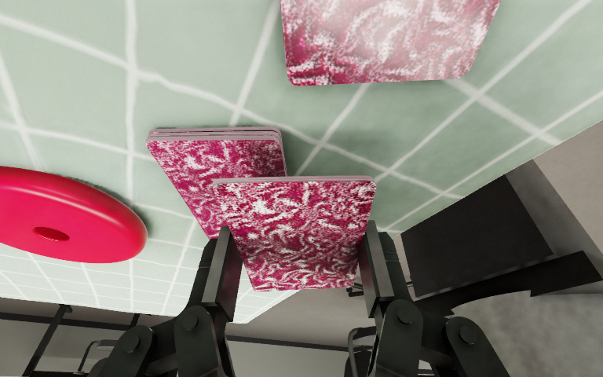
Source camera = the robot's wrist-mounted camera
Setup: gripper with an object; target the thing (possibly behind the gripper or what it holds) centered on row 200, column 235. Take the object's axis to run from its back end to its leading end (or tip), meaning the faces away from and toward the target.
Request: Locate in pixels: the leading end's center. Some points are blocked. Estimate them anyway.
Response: (298, 242)
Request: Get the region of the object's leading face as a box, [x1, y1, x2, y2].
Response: [214, 173, 367, 283]
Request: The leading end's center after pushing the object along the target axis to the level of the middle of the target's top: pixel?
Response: (299, 198)
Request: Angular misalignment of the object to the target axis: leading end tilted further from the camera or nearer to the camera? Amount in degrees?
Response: further, 6°
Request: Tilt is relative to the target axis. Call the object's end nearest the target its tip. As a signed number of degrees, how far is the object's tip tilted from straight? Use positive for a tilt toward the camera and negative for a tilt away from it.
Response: -6°
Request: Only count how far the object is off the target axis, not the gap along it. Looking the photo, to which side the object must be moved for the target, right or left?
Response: Left
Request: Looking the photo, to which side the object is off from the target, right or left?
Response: Right
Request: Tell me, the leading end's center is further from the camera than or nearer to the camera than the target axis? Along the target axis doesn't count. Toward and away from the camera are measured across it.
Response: nearer
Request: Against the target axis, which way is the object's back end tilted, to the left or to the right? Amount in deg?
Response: 0°
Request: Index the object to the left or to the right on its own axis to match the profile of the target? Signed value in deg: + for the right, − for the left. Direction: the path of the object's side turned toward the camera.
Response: 0
